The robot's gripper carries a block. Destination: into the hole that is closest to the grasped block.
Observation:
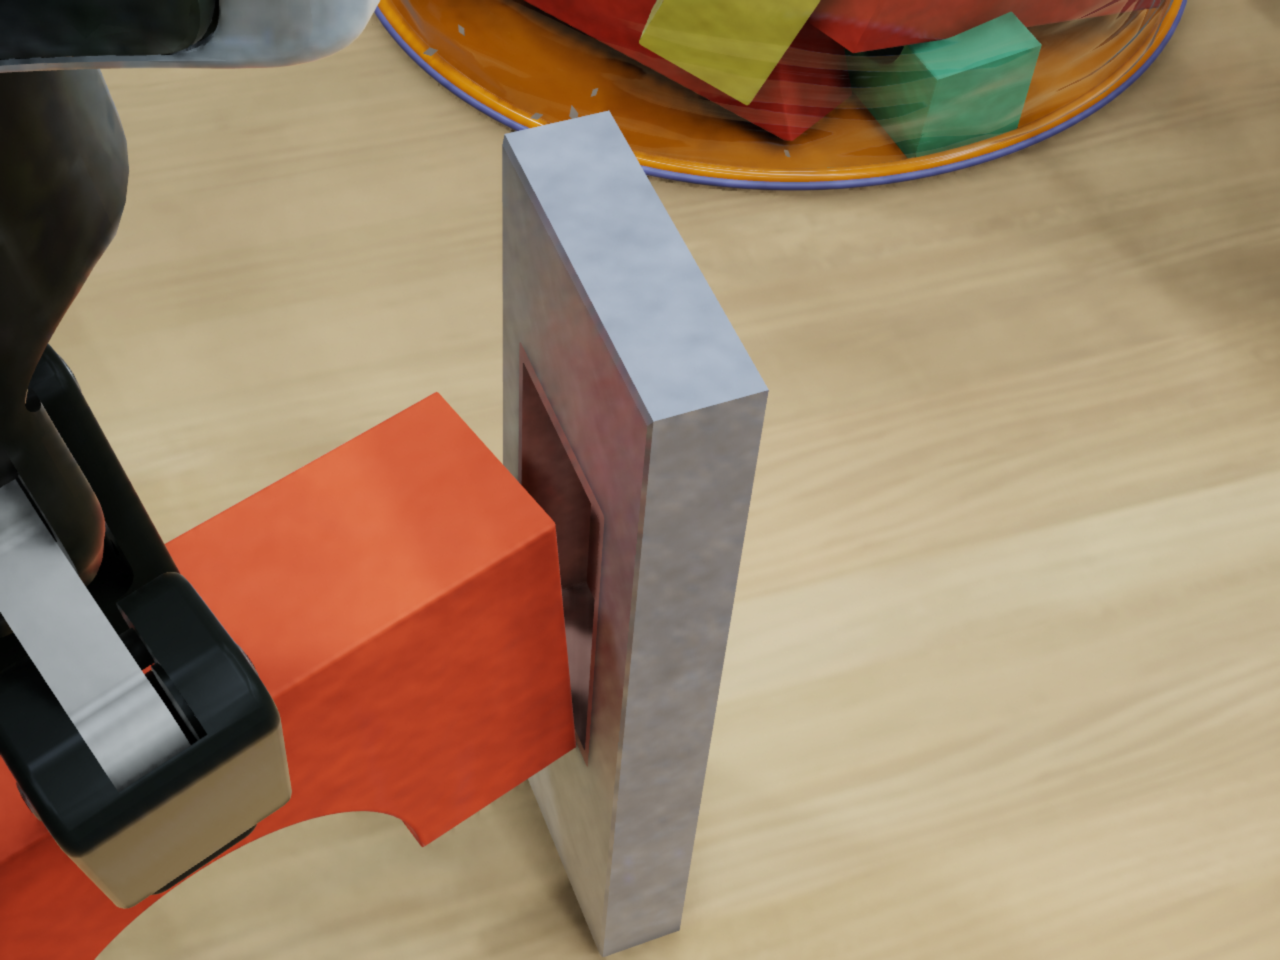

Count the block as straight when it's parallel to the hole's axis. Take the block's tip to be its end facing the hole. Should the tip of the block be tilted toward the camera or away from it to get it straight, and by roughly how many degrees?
Toward the camera, 5°

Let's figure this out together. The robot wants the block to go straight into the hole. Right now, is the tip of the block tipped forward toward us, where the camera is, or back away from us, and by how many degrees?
Back away from us, 5 degrees.

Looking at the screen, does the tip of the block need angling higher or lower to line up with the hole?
Lower

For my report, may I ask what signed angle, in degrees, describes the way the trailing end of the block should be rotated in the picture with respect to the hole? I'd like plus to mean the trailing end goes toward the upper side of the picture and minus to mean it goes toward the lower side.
+15°

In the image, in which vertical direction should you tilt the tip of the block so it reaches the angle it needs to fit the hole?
Down
